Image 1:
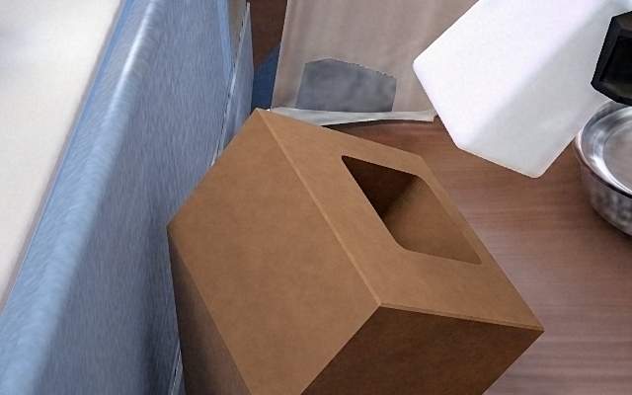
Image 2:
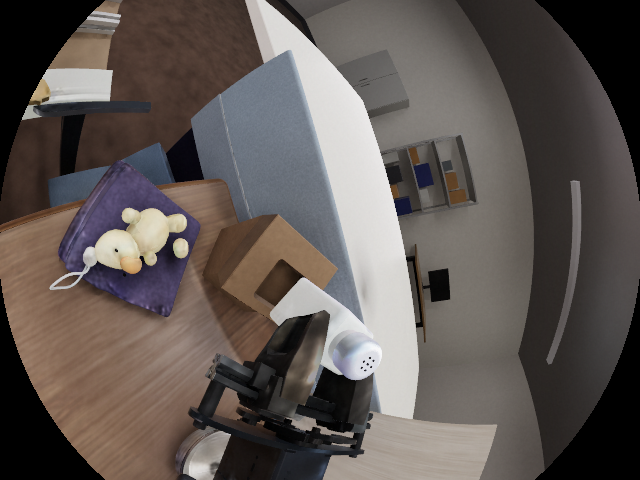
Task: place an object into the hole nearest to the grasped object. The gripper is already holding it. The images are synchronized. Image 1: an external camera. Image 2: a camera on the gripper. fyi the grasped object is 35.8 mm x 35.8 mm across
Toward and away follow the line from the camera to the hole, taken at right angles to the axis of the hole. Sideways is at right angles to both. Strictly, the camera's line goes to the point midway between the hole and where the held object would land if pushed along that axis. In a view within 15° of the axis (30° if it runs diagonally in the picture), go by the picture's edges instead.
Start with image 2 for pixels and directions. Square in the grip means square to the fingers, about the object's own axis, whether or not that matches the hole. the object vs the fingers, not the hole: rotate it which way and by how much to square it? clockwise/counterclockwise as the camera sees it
counterclockwise, 5°
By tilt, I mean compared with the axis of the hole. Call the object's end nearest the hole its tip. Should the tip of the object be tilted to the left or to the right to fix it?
The tip should be tilted to the left.
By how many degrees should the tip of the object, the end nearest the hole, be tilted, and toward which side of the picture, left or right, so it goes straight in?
3° to the left
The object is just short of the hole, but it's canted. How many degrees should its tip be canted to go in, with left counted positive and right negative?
+3°
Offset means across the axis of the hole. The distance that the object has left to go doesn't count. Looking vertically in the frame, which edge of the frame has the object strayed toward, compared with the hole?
The bottom edge
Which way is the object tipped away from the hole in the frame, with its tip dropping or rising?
dropping
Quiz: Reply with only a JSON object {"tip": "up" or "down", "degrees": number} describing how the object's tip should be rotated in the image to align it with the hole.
{"tip": "up", "degrees": 2}
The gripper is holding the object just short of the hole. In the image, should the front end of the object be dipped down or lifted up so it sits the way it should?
up
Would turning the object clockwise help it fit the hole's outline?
No.
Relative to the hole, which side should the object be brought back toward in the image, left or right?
Left
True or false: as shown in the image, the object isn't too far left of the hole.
True
